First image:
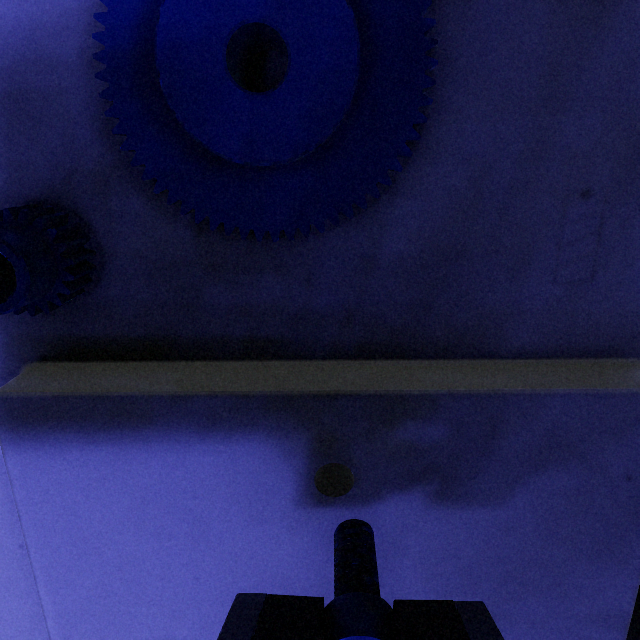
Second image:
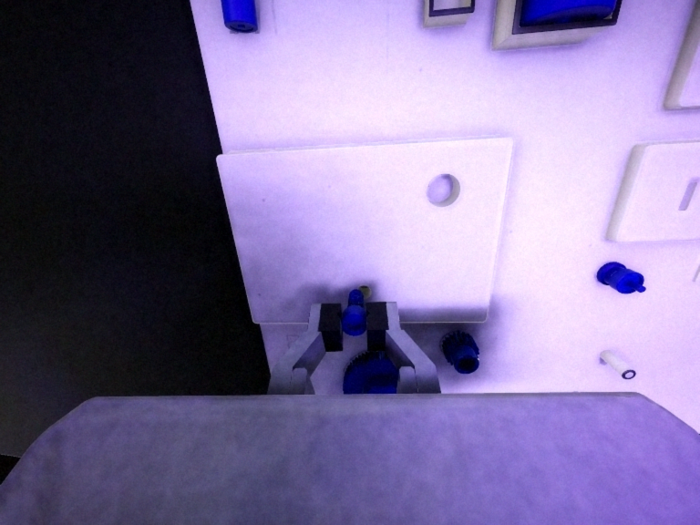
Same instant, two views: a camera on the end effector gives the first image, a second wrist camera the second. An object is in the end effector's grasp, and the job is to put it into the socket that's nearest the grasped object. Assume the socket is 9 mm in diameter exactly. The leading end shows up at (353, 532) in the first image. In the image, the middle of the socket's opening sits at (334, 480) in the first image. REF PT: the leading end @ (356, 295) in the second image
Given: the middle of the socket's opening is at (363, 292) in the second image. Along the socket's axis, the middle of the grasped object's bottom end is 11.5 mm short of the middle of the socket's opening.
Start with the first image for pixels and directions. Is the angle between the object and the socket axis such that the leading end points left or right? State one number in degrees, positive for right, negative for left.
1

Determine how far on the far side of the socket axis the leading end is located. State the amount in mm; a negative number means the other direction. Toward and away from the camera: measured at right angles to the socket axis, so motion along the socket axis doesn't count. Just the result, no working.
4.6

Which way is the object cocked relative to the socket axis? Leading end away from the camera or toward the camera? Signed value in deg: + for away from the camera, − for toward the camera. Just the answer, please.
0
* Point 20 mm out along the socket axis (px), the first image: (335, 547)
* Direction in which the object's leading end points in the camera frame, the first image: [0.04, -0.31, 0.95]
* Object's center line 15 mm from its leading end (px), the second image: (355, 309)
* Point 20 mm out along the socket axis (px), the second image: (362, 310)
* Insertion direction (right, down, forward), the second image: [0.07, -0.39, 0.92]
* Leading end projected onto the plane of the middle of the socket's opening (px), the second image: (357, 286)
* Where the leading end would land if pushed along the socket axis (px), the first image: (351, 496)

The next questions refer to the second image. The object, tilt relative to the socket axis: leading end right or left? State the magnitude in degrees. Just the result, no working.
1 degree left
